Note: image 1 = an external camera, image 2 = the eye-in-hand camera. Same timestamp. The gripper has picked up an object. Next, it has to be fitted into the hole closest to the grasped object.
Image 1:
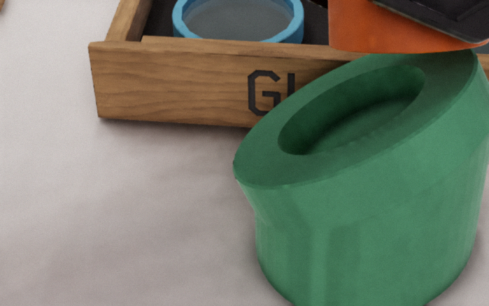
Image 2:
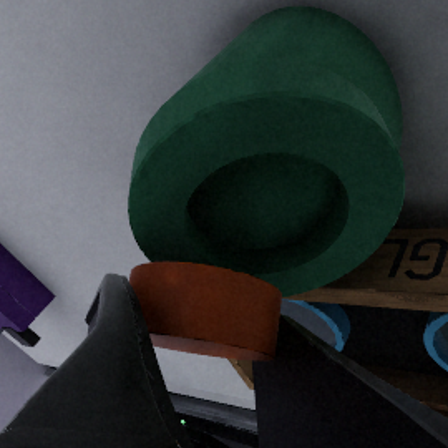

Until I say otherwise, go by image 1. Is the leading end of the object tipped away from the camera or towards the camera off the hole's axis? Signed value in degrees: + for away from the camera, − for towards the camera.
-10
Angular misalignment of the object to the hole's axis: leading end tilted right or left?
left
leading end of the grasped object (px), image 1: (408, 42)
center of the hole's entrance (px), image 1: (349, 108)
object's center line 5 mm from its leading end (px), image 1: (408, 20)
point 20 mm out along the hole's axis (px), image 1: (312, 35)
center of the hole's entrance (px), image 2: (266, 222)
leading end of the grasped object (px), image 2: (206, 285)
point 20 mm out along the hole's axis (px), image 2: (276, 291)
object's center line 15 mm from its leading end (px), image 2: (196, 348)
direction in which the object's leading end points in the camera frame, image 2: [0.15, -0.96, 0.25]
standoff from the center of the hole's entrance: 8.6 mm
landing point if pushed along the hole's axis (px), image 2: (206, 258)
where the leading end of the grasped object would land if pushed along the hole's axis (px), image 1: (423, 74)
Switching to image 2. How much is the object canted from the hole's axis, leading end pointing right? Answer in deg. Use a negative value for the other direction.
13
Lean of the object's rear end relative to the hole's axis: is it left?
yes
